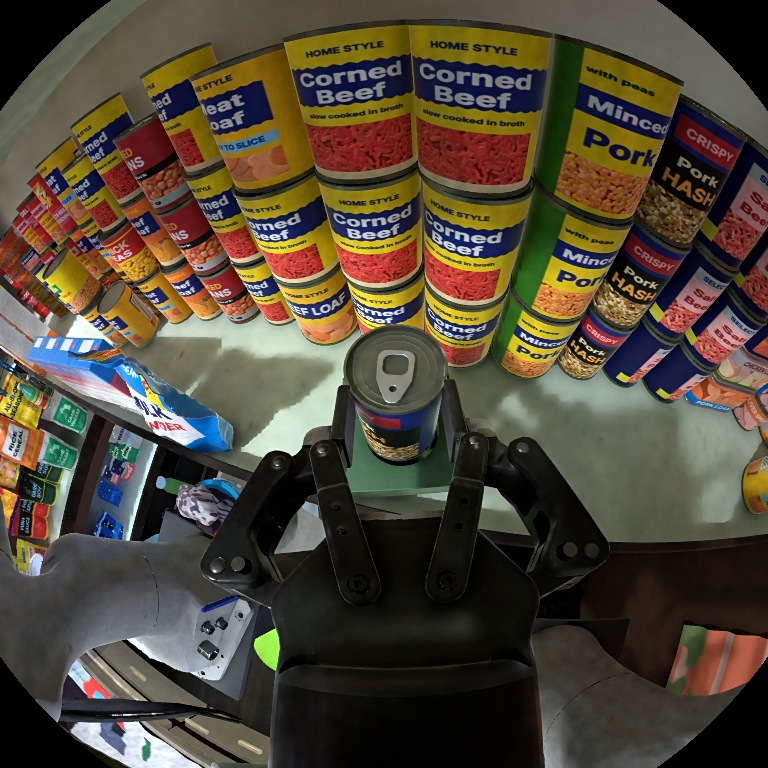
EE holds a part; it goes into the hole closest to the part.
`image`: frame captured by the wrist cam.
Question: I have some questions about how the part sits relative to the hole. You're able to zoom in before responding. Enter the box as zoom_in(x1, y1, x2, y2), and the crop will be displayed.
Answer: zoom_in(300, 320, 460, 480)
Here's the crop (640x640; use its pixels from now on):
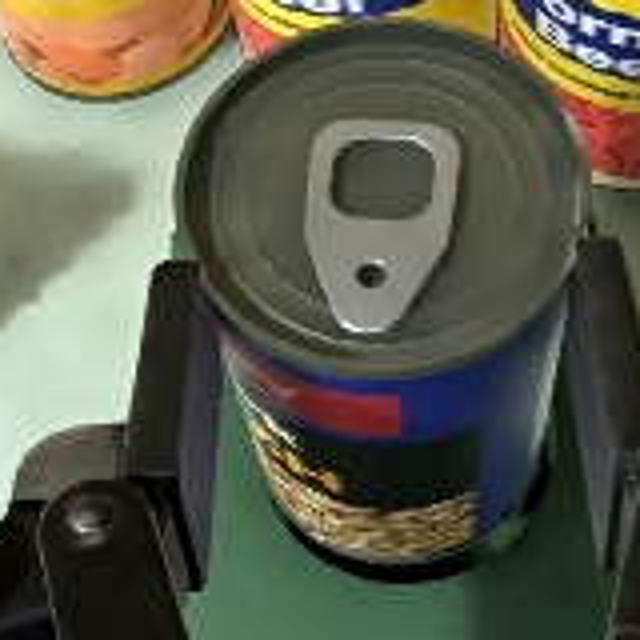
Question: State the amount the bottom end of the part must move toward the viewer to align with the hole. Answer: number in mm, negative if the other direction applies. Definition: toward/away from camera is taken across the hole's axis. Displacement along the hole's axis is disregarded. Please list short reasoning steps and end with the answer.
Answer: Lower end at [399, 424], hole at [405, 437]
Gap along the axis ≈ 7.3 mm
Pushed straight in, it lands at [402, 437]
Its miss has a component of 1.4 px away from the viewer
Scale that way ≈ 5.08 px/mm
Offset = 1.4 / 5.08 = 0.3 mm
Final answer: 0.3
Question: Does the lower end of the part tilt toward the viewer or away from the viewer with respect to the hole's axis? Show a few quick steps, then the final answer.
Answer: Lower end at [399, 424]
50 mm back along its center line: [390, 296]
If it were straight, that would be at [373, 317]
The difference has a component of 16.3 px away from the viewer
At about 6.24 px/mm, that's 16.3 / 6.24 = 2.6 mm
Its upper end leans asin(2.6 / 50) = 3° that way, so its lower end points toward the viewer
Final answer: Toward
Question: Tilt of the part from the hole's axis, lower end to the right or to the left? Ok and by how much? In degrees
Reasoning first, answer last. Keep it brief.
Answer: Lower end at [399, 424]
50 mm back along its center line: [390, 296]
If it were straight, that would be at [373, 317]
The difference has a component of 21.2 px to the right
At about 6.83 px/mm, that's 21.2 / 6.83 = 3.1 mm
Its upper end leans asin(3.1 / 50) = 4° that way, so its lower end points to the left
Final answer: 4° left
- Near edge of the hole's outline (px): [439, 580]
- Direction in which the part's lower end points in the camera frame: [0.07, 0.49, 0.87]
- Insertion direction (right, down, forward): [0.12, 0.43, 0.89]
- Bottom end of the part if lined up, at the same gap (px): [402, 425]
